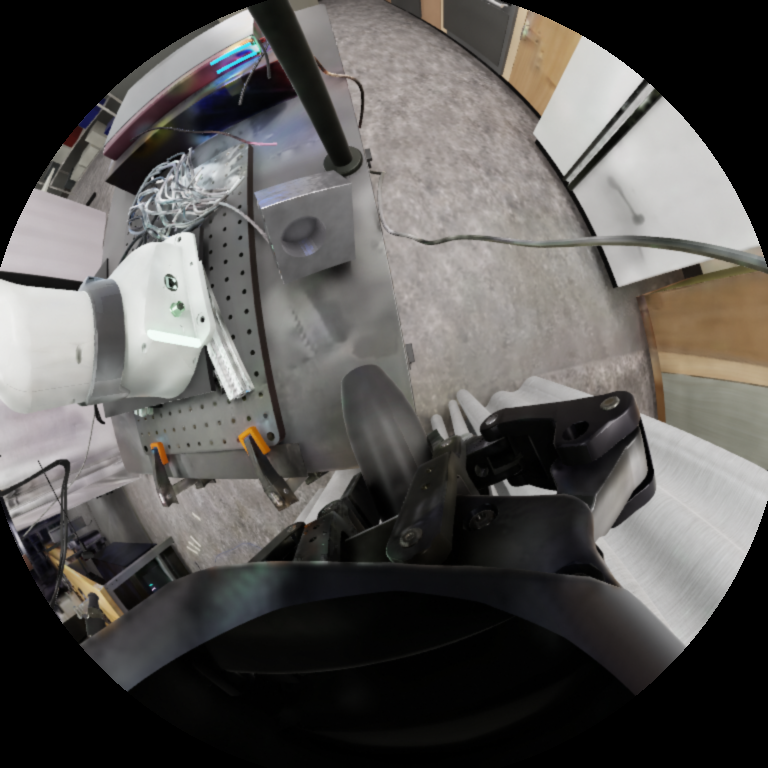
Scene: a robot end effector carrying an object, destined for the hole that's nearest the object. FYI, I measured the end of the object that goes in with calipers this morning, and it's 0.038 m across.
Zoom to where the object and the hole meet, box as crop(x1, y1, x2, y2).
crop(120, 160, 580, 620)
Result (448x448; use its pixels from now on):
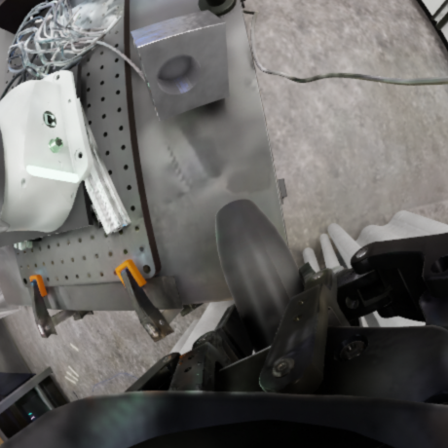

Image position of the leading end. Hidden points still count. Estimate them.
(234, 210)

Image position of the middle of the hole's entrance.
(179, 75)

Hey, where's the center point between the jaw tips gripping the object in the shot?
(276, 300)

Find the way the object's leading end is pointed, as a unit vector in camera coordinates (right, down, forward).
[-0.38, -0.83, 0.41]

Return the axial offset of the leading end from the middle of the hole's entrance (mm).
146 mm

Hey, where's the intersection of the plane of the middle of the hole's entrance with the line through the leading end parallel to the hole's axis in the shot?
(168, 86)

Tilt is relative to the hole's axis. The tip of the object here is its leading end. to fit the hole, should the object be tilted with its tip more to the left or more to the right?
left

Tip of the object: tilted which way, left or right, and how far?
5° to the right

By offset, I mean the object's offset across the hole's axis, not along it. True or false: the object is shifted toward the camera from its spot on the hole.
False

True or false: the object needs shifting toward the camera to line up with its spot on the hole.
True

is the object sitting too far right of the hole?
no

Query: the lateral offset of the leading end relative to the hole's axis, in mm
15 mm
